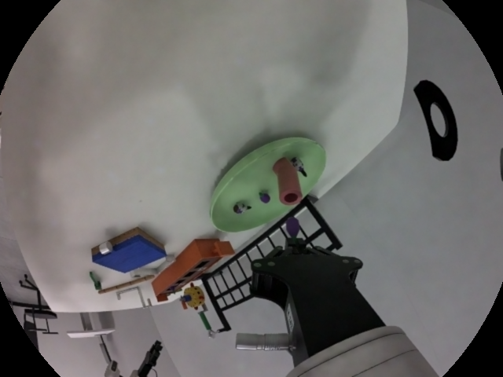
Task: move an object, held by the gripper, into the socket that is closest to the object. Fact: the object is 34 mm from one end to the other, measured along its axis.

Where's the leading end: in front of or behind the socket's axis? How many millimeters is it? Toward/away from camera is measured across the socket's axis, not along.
behind, 5.4 mm

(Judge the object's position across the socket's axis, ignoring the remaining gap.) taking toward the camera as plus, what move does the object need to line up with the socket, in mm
+5.4 mm
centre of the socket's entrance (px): (290, 197)
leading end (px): (292, 219)
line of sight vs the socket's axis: 49°
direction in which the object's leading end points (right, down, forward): [0.04, -0.71, 0.70]
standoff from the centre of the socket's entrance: 28.0 mm
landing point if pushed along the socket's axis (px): (289, 201)
